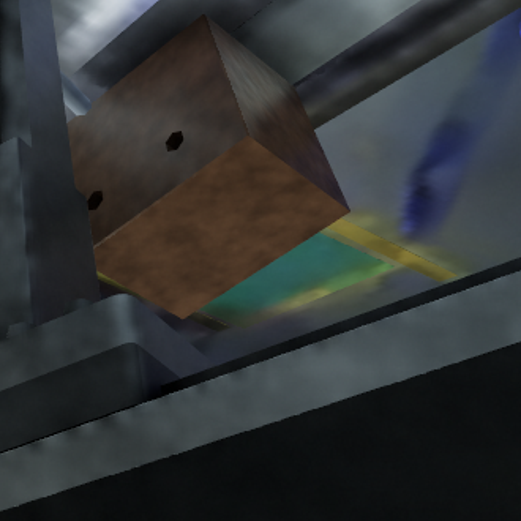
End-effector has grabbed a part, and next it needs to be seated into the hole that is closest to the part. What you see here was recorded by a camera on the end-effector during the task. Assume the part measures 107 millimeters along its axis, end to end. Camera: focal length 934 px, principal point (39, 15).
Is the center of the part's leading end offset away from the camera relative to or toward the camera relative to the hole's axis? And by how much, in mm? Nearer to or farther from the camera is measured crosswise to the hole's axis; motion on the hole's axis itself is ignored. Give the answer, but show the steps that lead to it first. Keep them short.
Leading end at (83, 107), hole at (174, 141)
Gap along the axis ≈ 21.9 mm
Pushed straight in, it lands at (150, 153)
Its miss has a component of 13.0 px away from the camera
Scale that way ≈ 2.81 px/mm
Offset = 13.0 / 2.81 = 4.6 mm
Answer: away, 4.6 mm

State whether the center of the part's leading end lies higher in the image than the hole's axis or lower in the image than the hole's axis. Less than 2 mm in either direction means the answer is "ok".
lower

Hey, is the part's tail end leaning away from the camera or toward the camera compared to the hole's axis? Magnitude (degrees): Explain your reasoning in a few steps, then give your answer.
If it were straight, the part would be seen about 57° from end-on
It's seen about 50° from end-on
Its tail end leans 57 - 50 = 7° toward the camera, so its leading end points away from the camera
Answer: toward, 7 degrees

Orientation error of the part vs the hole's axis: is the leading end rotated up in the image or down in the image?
down

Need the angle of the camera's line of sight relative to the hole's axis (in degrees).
51 degrees

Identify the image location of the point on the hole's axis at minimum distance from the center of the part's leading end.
(107, 94)
